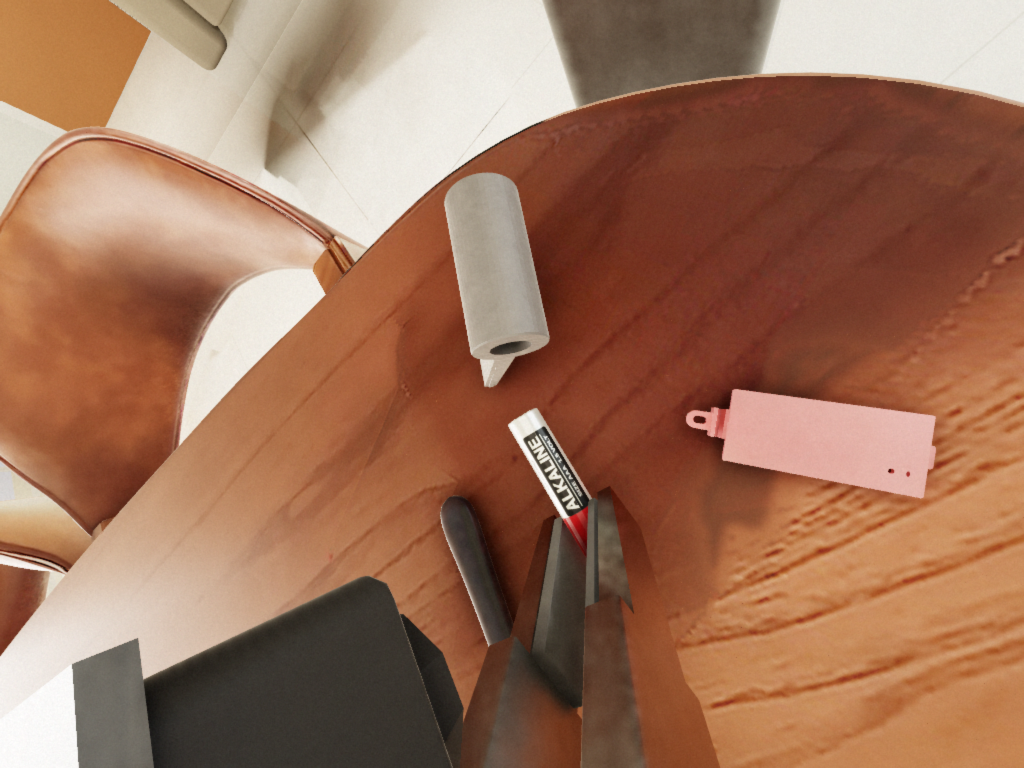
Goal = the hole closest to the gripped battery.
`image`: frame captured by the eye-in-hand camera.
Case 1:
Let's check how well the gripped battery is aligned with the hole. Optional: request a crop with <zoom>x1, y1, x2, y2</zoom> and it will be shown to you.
<zoom>390, 320, 650, 580</zoom>
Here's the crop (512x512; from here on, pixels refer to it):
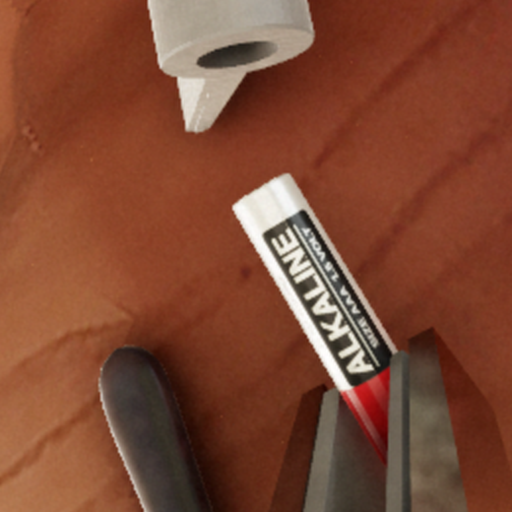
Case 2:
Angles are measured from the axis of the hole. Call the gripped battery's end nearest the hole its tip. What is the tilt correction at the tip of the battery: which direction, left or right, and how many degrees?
Right, 19.8°
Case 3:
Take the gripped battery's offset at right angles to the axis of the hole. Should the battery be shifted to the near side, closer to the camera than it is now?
Yes
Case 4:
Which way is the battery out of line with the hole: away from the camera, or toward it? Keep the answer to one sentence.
It is out of line away from the camera.
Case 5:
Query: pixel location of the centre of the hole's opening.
(237, 55)
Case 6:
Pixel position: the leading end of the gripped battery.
(259, 188)
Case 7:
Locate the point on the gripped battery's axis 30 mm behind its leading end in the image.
(364, 364)
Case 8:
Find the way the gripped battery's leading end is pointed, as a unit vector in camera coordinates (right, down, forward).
[-0.51, -0.85, 0.15]
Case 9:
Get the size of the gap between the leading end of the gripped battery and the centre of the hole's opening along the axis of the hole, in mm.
21 mm
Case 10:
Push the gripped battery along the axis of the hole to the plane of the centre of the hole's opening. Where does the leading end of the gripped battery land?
(234, 61)
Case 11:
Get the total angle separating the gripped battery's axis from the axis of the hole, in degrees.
19.8°
